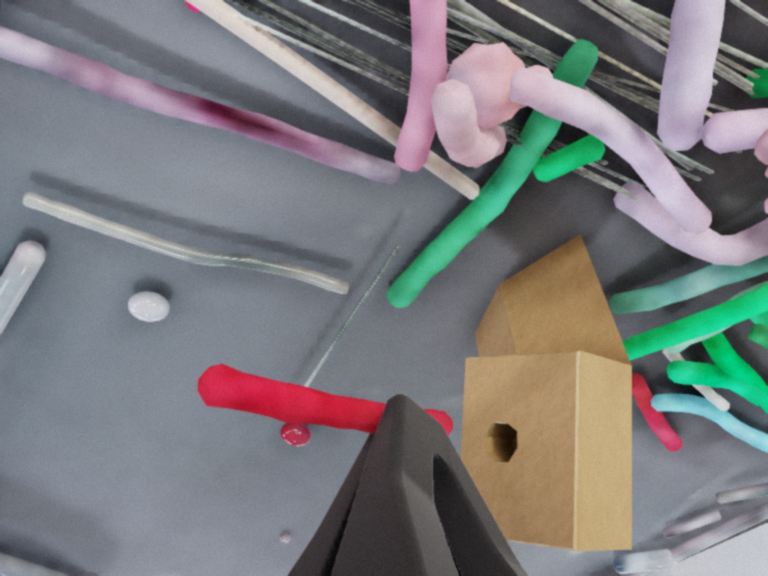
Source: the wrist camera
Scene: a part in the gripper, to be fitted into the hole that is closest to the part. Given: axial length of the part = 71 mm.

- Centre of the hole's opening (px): (500, 441)
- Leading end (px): (445, 425)
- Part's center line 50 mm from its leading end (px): (297, 399)
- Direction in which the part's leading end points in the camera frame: [0.57, 0.23, 0.79]
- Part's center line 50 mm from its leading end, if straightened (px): (262, 398)
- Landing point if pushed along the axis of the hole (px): (476, 429)
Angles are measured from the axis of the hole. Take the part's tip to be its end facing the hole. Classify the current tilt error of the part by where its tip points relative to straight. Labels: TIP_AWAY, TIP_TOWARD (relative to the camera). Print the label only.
TIP_AWAY
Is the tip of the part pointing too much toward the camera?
No
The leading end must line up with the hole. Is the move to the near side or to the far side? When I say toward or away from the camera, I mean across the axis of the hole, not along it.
Near side
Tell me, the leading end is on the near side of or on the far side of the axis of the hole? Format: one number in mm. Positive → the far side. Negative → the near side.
7.4
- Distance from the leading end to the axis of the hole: 7.7 mm
